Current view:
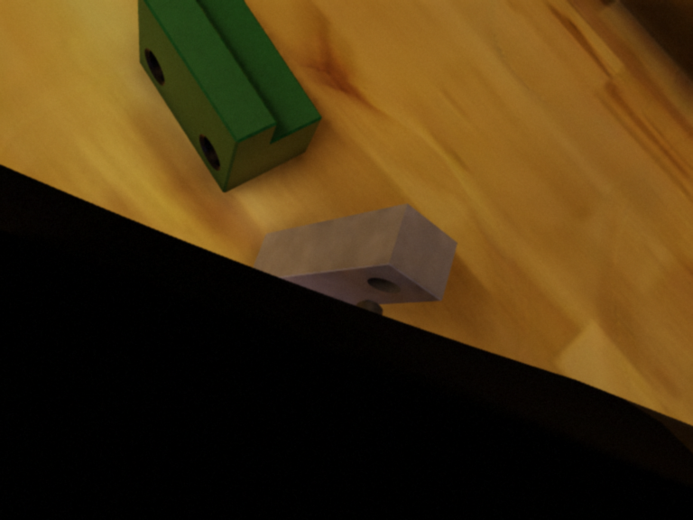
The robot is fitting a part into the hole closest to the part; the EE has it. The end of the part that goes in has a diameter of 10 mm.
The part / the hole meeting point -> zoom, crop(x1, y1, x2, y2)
crop(340, 250, 440, 350)
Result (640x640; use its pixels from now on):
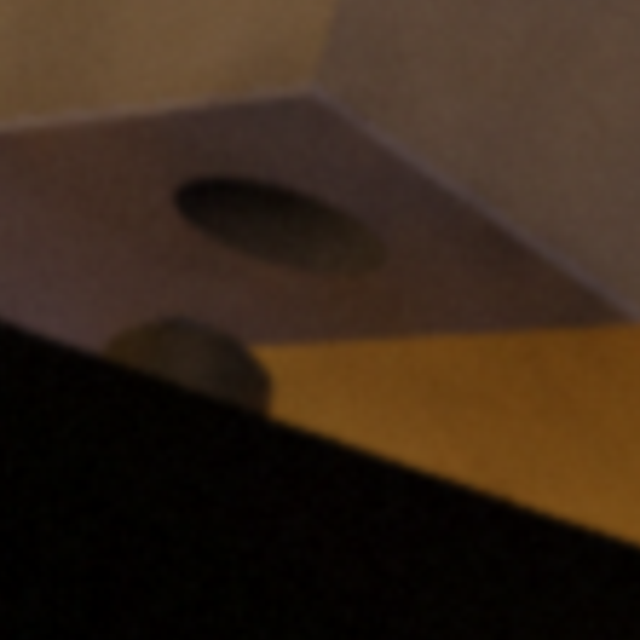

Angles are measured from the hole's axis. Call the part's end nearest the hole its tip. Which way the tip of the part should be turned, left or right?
It should be turned to the right.

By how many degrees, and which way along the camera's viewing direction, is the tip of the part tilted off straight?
15° away from the camera

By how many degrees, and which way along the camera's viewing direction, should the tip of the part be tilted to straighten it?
15° toward the camera

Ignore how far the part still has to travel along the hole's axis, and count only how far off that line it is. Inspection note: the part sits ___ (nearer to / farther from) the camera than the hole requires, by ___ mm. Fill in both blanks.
Nearer to, 2.6 mm

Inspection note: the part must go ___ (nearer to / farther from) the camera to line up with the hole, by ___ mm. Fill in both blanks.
Farther from, 2.6 mm
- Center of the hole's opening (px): [279, 227]
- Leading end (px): [191, 355]
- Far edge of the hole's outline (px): [268, 262]
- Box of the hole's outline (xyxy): [174, 177, 386, 275]
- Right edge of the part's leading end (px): [277, 377]
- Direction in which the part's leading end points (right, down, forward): [0.22, -0.77, 0.60]

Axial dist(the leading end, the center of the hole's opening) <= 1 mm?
No
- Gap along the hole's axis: 9.9 mm
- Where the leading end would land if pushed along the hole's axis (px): [240, 198]
